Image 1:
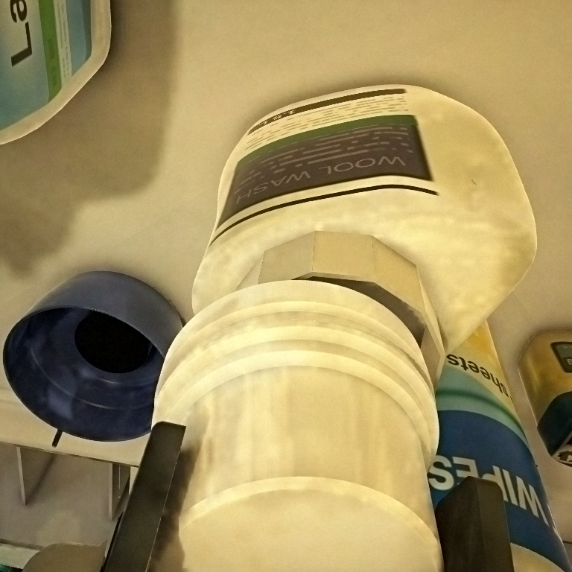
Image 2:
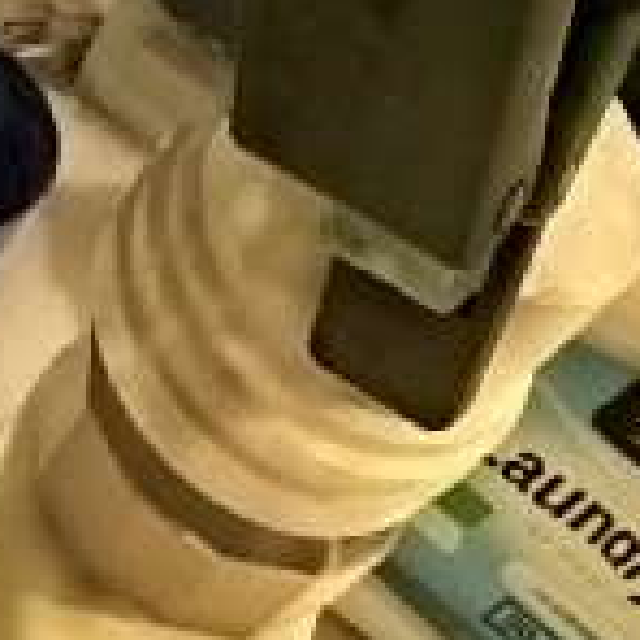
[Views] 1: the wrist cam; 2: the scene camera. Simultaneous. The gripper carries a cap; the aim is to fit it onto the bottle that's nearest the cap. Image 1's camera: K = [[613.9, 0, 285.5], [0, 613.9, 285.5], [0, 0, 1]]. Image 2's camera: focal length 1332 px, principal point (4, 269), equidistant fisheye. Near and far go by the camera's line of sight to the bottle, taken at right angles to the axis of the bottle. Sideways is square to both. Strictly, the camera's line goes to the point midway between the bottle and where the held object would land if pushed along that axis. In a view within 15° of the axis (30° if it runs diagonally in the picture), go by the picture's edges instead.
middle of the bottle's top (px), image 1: (331, 367)
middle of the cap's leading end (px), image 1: (293, 388)
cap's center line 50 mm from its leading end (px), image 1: (295, 535)
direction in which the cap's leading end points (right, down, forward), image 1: [0.00, -0.48, 0.88]
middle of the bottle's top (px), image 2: (265, 406)
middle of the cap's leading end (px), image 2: (291, 336)
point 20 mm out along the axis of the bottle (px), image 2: (321, 340)
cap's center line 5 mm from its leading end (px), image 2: (305, 322)
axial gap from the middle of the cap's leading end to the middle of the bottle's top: 6.7 mm
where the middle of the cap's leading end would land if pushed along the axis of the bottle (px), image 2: (273, 358)
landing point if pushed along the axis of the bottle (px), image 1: (295, 373)
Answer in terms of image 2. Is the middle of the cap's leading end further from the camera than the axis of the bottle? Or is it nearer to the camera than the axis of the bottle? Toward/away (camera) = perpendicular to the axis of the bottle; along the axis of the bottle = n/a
further
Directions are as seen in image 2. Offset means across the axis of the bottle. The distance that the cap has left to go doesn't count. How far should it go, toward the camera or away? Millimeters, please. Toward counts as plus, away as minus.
+10.0 mm
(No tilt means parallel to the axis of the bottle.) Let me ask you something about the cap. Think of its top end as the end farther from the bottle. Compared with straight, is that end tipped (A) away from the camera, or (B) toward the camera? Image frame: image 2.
B
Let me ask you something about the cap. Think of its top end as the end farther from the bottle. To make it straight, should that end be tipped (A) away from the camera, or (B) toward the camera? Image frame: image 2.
A
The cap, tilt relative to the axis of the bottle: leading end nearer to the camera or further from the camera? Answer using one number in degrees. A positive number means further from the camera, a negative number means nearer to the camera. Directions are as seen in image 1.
3
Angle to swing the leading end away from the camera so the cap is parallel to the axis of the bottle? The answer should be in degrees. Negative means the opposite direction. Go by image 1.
-3
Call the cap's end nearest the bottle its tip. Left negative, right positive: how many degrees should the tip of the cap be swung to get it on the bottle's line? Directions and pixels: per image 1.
4°
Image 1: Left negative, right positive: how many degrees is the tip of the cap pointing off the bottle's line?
-4°
